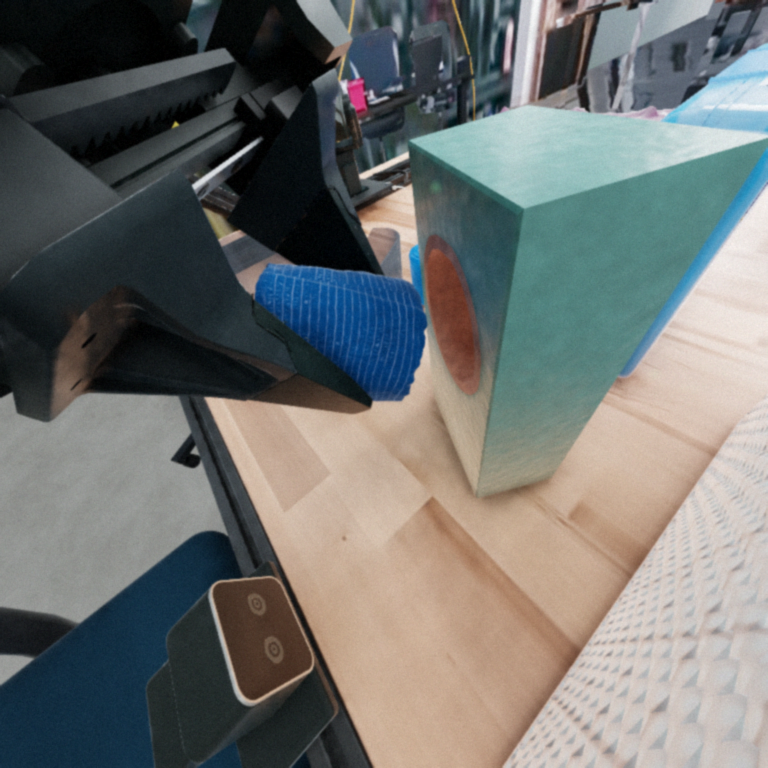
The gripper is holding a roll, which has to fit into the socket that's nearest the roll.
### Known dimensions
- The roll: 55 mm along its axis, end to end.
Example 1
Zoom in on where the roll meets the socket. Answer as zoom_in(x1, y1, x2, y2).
zoom_in(270, 190, 570, 490)
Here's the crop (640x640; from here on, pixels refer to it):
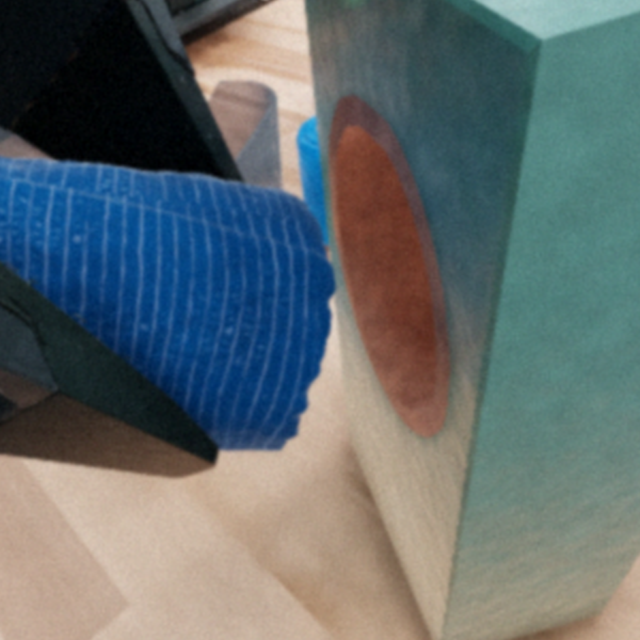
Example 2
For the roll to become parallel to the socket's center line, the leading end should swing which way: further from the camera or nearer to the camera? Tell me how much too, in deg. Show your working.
If it were straight, the roll would be seen about 84° from end-on
It's seen about 74° from end-on
Its rear end leans 84 - 74 = 10° nearer to the camera, so its leading end points further from the camera
Answer: 10 deg nearer
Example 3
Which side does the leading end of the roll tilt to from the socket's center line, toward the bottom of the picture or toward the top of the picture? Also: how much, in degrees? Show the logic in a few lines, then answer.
Leading end at (293, 327)
30 mm back along its center line: (136, 311)
If it were straight, that would be at (144, 369)
The difference has a component of 57.2 px toward the top of the picture
At about 5.38 px/mm, that's 57.2 / 5.38 = 10.6 mm
Its rear end leans asin(10.6 / 30) = 21° that way, so its leading end points toward the bottom of the picture
Answer: 21 deg down
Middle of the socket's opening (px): (378, 275)
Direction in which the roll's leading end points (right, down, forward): [0.98, 0.06, 0.21]
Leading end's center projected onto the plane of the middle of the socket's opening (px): (385, 301)
